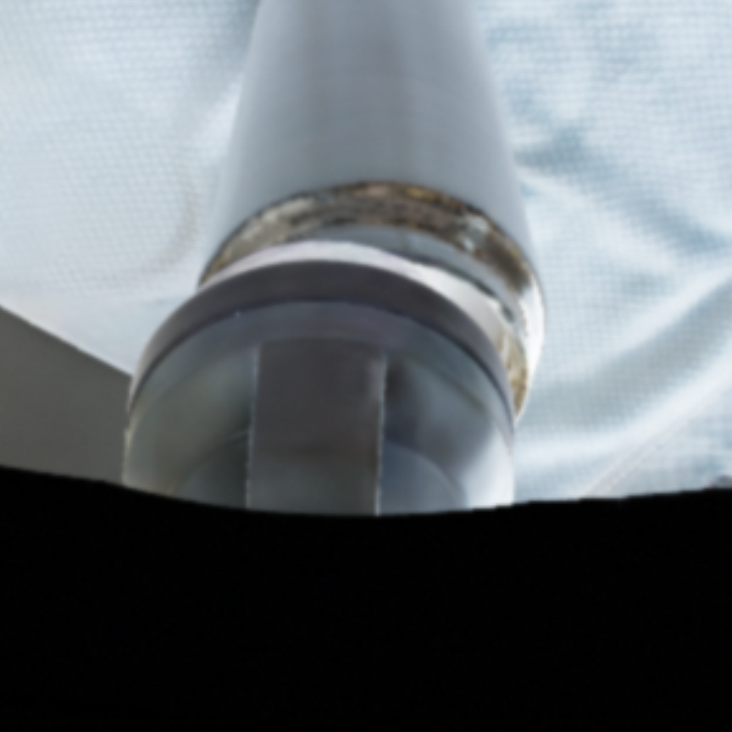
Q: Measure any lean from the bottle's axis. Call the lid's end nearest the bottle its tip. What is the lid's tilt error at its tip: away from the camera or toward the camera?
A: The tip is off by 5° away from the camera.
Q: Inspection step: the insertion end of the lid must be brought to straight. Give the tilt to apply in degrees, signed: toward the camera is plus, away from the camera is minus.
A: 5°
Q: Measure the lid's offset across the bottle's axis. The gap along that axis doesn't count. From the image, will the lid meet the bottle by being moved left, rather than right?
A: No
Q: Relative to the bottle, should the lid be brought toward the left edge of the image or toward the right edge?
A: It should be brought toward the right edge.
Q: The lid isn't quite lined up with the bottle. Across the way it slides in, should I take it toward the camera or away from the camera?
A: away
